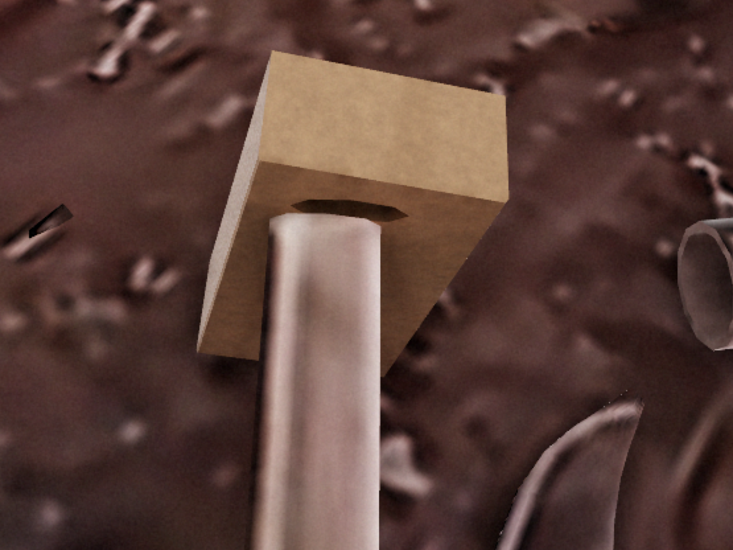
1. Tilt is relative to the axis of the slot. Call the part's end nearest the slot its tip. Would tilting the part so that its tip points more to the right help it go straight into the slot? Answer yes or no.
yes

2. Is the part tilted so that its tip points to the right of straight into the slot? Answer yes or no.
no

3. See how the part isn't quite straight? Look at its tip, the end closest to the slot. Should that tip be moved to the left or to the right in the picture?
Right

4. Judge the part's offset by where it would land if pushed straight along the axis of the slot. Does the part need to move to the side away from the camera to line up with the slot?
No

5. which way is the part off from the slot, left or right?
left
